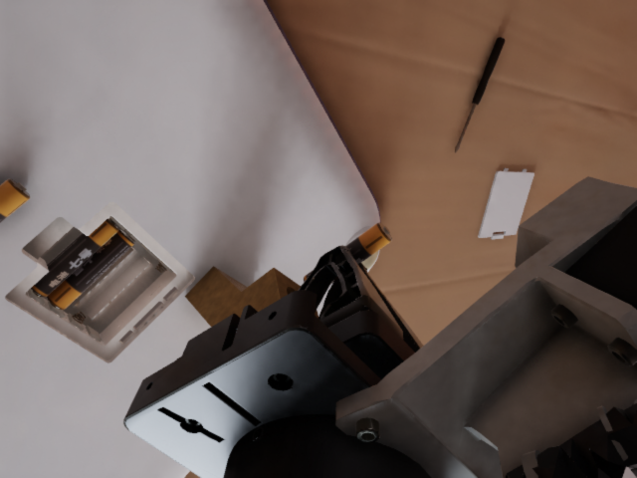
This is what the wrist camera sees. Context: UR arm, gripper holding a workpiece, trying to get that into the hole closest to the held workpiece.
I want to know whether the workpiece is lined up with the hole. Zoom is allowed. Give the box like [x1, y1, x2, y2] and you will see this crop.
[260, 230, 380, 350]
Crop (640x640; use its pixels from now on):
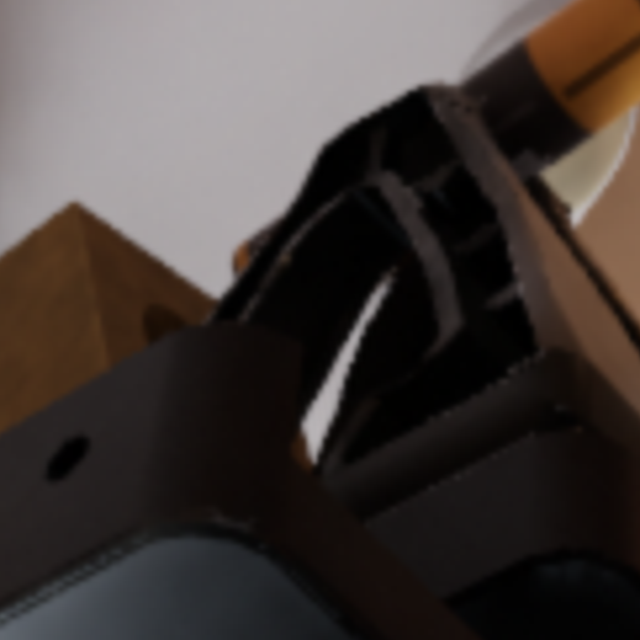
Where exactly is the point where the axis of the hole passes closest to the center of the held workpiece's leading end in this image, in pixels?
(254, 304)
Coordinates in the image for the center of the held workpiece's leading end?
(265, 298)
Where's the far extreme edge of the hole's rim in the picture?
(203, 341)
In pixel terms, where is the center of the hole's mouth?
(184, 355)
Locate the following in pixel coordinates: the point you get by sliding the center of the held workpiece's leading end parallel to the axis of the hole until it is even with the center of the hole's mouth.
(195, 349)
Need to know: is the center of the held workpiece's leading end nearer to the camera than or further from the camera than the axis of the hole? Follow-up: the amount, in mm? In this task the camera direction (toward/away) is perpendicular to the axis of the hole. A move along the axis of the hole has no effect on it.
3 mm further
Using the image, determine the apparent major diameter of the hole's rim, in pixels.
125
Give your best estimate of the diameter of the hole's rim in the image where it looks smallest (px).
49
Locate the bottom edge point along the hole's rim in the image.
(220, 406)
